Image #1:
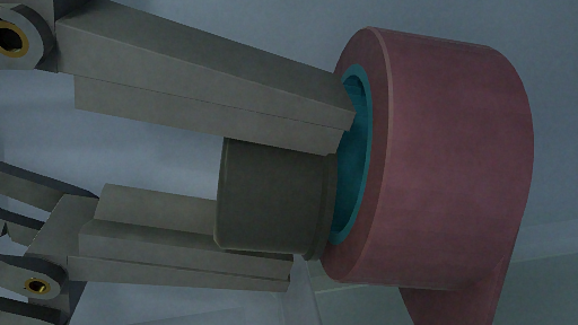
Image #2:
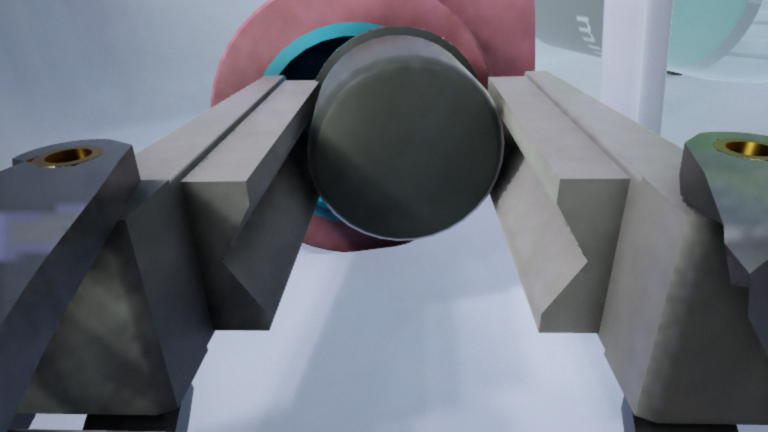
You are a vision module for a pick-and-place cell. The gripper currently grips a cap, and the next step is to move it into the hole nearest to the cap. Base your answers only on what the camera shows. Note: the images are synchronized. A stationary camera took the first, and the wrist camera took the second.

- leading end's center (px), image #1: [318, 189]
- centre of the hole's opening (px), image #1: [340, 154]
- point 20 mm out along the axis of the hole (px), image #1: [266, 145]
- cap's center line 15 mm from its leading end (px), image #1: [262, 183]
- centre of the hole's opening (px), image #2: [356, 131]
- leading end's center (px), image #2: [396, 116]
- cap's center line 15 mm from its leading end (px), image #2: [402, 139]
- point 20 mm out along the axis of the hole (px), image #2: [356, 163]
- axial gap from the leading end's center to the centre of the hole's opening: 4.7 mm
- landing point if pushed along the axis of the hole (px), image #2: [394, 110]
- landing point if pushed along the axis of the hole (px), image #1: [335, 191]
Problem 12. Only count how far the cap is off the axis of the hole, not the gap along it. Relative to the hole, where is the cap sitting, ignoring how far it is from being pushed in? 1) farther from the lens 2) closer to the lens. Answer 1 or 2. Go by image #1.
1
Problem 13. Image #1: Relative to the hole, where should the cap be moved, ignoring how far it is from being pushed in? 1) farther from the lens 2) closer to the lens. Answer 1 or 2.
2
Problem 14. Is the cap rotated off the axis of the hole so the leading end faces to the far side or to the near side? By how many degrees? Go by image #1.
0 degrees
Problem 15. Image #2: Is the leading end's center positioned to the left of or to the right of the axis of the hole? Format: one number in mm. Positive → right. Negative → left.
9.3
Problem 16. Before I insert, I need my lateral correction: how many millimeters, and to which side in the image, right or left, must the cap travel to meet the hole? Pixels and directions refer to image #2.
9.3 mm, left
